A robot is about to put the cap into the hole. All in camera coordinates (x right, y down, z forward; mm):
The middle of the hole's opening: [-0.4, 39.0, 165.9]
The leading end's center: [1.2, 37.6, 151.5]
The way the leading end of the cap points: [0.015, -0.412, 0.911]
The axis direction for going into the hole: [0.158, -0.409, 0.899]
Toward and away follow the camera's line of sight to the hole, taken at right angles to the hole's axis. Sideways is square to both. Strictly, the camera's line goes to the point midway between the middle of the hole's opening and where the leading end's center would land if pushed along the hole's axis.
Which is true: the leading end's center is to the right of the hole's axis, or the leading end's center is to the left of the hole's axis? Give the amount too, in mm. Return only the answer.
Right, 2.0 mm

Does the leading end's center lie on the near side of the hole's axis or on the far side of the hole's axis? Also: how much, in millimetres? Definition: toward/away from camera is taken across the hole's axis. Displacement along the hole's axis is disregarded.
Near side, 7.7 mm

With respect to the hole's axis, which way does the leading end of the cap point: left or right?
Left

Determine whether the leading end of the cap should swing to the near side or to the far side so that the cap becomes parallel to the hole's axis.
Near side
